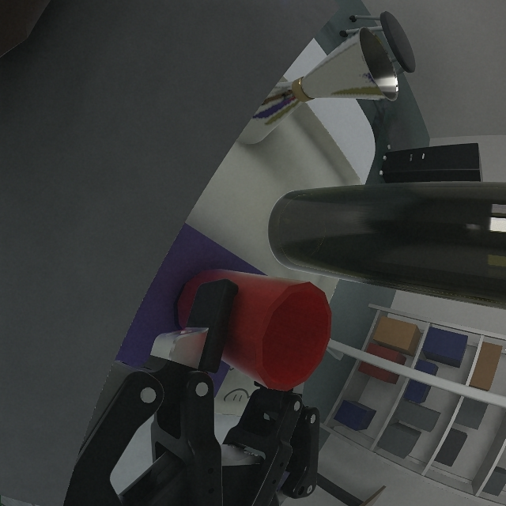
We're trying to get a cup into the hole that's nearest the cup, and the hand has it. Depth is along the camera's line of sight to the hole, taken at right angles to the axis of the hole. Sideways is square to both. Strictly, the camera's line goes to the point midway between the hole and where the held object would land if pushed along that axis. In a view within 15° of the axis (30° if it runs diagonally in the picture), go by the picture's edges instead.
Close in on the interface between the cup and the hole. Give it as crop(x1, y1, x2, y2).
crop(110, 230, 330, 450)
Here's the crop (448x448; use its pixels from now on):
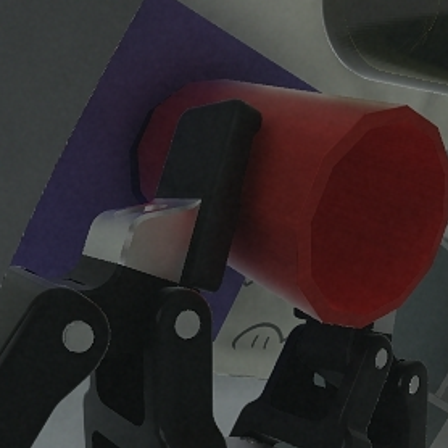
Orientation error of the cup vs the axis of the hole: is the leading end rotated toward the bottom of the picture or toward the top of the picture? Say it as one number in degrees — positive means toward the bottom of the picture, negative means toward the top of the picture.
4
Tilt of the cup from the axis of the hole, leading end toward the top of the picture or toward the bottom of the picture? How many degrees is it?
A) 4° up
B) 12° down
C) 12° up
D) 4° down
D
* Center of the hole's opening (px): (202, 159)
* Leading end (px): (209, 157)
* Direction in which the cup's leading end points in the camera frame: [-0.63, -0.03, 0.78]
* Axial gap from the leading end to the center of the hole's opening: 3.7 mm
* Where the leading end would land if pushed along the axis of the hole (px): (203, 153)
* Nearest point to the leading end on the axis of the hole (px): (208, 163)
